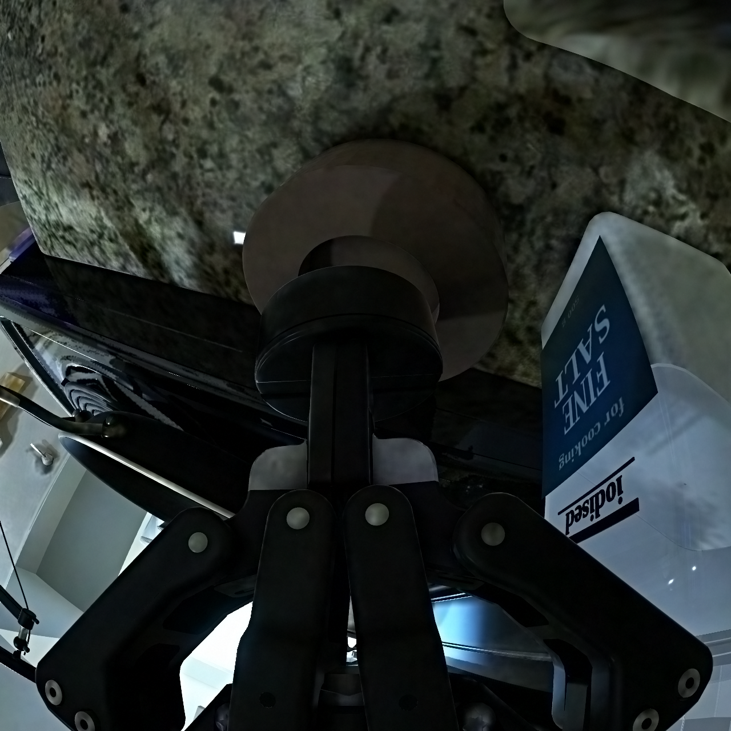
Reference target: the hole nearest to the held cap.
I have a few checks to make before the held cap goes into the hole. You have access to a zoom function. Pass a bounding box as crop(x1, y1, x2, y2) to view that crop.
crop(160, 110, 470, 420)
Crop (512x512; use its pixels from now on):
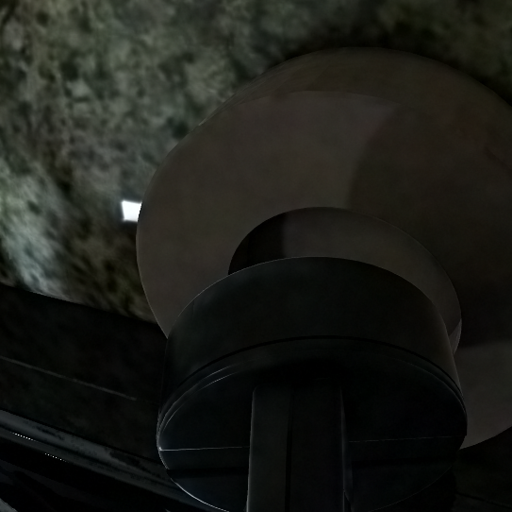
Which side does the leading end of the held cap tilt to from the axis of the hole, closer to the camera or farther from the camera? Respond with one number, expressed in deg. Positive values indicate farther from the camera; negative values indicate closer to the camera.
0
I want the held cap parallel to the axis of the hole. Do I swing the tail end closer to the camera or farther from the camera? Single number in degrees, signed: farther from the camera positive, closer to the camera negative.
0
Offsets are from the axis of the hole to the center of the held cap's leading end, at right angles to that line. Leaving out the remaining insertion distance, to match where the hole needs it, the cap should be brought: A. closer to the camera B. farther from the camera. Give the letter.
B
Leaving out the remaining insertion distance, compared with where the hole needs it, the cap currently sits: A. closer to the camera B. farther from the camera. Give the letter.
A
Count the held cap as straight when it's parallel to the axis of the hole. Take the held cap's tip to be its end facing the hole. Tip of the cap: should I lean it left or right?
Right.
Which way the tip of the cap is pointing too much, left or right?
It points too much to the left.
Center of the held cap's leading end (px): (307, 361)
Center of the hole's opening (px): (340, 313)
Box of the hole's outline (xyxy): [227, 206, 461, 398]
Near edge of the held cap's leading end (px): (351, 256)
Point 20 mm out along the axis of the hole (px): (315, 373)
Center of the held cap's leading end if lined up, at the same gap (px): (309, 388)
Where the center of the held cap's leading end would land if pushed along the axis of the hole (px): (339, 287)
